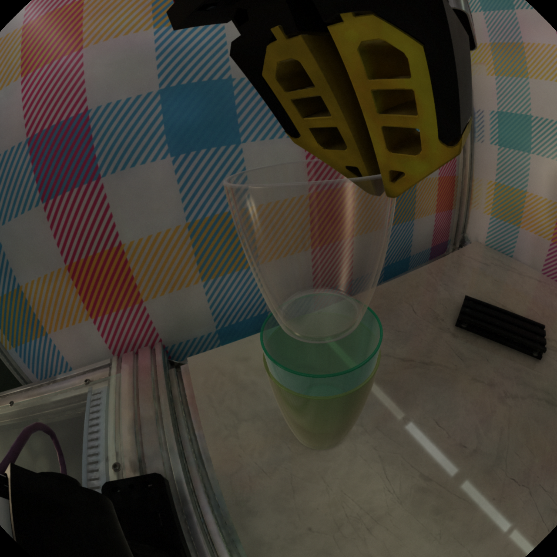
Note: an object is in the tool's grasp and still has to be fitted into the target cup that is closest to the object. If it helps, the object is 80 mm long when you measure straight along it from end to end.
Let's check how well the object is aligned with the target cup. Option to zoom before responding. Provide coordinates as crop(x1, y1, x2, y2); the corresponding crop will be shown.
crop(200, 80, 540, 420)
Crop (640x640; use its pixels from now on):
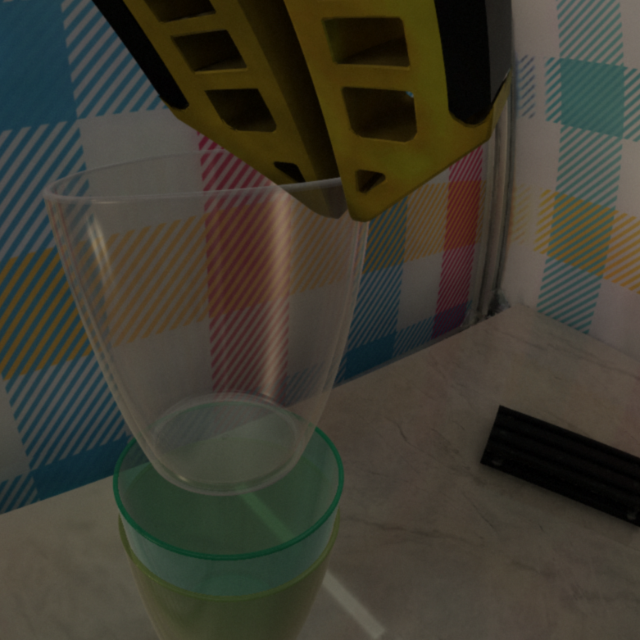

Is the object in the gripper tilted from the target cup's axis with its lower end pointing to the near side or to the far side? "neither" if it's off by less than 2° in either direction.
neither

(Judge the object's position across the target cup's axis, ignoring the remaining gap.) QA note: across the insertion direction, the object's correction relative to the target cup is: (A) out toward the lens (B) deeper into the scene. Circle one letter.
B

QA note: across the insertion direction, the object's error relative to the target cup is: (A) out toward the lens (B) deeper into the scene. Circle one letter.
A

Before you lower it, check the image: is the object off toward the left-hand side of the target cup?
Yes

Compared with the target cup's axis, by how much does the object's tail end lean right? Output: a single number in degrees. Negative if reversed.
-0.3

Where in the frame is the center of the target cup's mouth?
(227, 467)

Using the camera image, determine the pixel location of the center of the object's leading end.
(225, 440)

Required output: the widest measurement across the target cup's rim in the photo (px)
221

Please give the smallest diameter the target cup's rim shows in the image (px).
151

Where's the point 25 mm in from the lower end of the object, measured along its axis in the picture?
(221, 370)

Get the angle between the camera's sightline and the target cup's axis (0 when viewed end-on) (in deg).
47.7

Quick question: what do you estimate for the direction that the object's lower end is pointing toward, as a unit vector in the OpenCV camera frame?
[0.13, 0.85, 0.51]

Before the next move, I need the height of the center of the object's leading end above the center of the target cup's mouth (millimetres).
16

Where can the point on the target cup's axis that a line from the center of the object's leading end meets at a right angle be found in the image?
(227, 430)

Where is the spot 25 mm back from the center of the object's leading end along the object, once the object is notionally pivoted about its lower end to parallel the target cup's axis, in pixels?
(222, 369)

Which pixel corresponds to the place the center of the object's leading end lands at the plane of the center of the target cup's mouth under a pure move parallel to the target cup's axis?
(226, 478)

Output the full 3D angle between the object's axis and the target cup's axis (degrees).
0.6
